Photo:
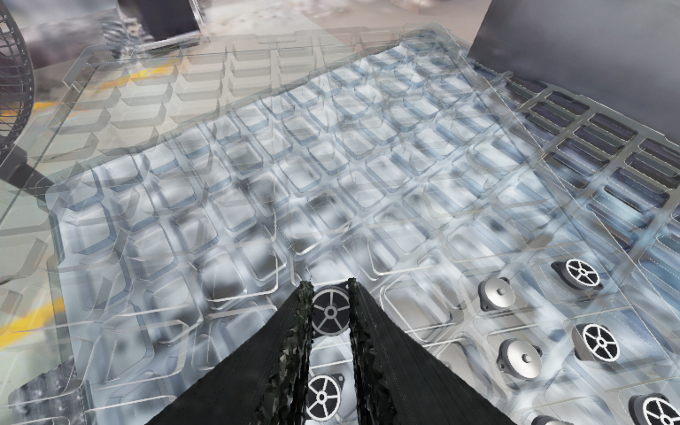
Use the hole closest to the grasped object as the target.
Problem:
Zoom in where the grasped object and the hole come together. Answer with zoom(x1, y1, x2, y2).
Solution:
zoom(260, 250, 400, 390)
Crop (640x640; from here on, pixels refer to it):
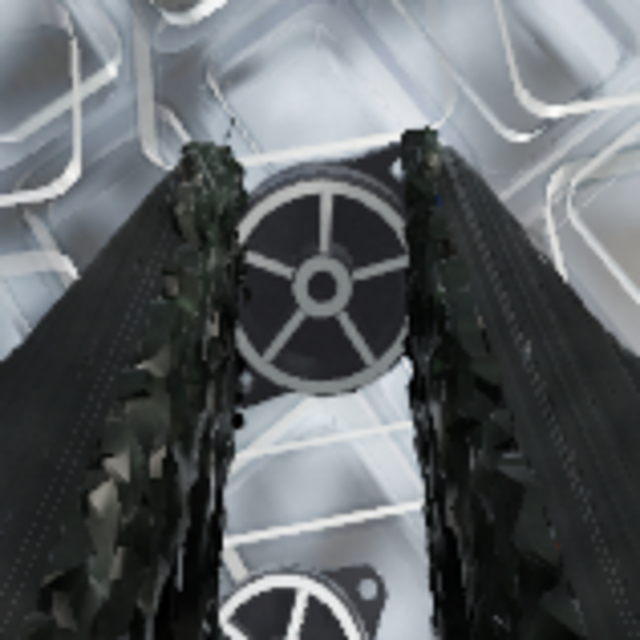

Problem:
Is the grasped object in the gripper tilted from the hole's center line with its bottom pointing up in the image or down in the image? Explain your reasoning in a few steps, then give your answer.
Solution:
Bottom at (323, 266)
10 mm back along its center line: (321, 297)
If it were straight, that would be at (321, 246)
The difference has a component of 49.5 px down in the image
At about 12.84 px/mm, that's 49.5 / 12.84 = 3.9 mm
Its tail end leans asin(3.9 / 10) = 23° that way, so its bottom points up in the image
Answer: up
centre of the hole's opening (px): (327, 314)
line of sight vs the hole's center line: 7°
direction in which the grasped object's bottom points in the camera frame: [-0.02, 0.14, 0.99]

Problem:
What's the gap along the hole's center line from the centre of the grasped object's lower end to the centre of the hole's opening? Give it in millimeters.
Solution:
Unclear when looking along the axis: about 27 to 42 mm. A side view would help.
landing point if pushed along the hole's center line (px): (330, 314)
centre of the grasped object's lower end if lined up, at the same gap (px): (320, 266)
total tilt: 23°
